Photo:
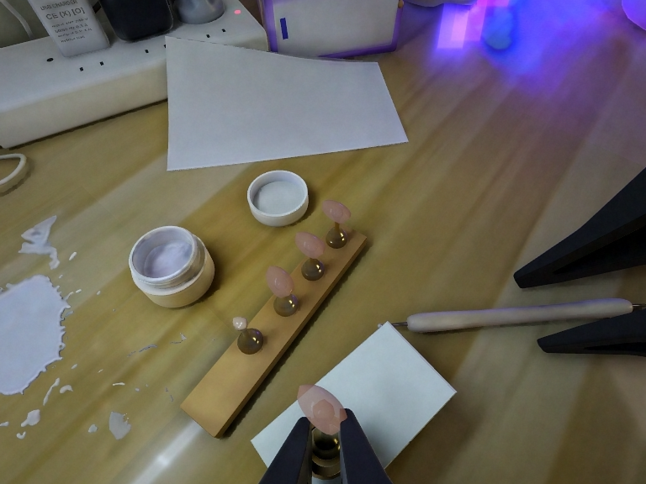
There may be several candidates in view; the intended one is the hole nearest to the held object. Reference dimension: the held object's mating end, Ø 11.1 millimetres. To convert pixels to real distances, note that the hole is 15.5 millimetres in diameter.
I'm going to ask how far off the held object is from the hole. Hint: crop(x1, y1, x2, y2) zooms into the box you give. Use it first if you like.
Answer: crop(290, 354, 420, 484)
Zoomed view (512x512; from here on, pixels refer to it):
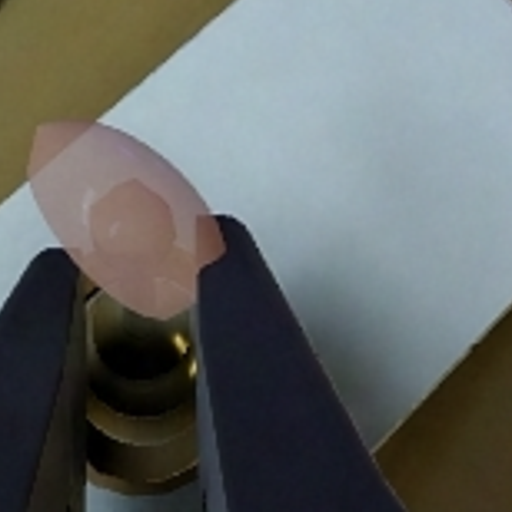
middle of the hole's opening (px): [140, 362]
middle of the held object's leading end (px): [144, 363]
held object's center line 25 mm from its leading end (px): [130, 209]
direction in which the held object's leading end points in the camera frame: [0.04, 0.76, 0.65]
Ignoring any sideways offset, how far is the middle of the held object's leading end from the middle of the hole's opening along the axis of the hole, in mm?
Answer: Can't tell exactly when looking along the axis: probably 2 to 15 mm. A look from the side would settle it.
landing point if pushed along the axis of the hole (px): [144, 366]
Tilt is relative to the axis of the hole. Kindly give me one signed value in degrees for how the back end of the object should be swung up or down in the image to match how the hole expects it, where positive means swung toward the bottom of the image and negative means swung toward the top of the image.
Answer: +17°
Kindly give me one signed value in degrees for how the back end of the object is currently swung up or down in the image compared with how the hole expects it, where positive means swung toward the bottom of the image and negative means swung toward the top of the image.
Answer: -17°
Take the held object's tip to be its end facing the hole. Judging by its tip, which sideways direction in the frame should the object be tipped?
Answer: Left
